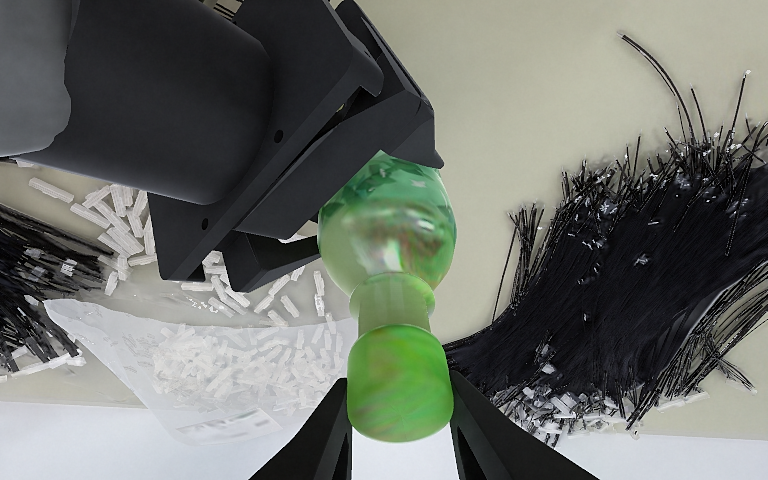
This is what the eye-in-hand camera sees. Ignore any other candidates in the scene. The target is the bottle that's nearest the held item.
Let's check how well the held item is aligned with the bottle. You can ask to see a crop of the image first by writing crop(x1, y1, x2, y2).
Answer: crop(340, 290, 530, 480)
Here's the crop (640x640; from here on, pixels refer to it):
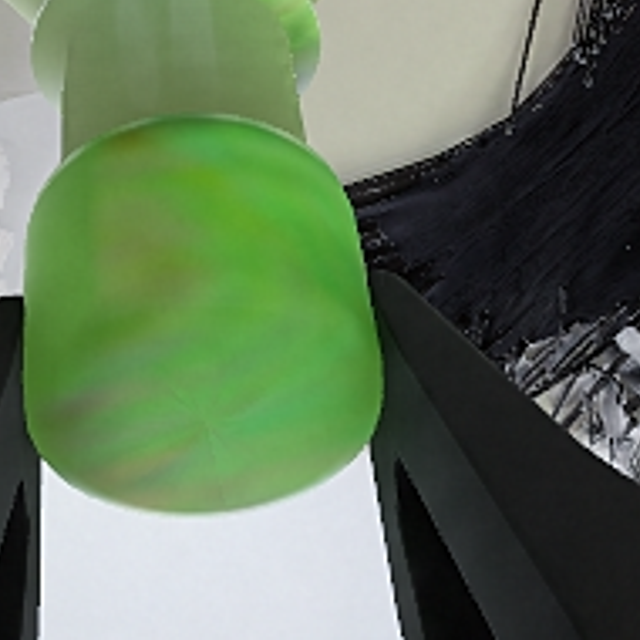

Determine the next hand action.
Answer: Swing the held item's back end 5.6° away from the viewer, pivoting on its leading end. Move the held item 0.7 mm away from the viewer. Then slide it straight on.

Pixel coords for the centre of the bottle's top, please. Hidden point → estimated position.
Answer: [186, 185]

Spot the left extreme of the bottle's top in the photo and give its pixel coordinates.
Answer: [59, 193]

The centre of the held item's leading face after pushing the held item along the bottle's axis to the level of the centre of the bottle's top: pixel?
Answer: [186, 181]

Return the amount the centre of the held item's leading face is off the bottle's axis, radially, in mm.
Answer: 0.7 mm
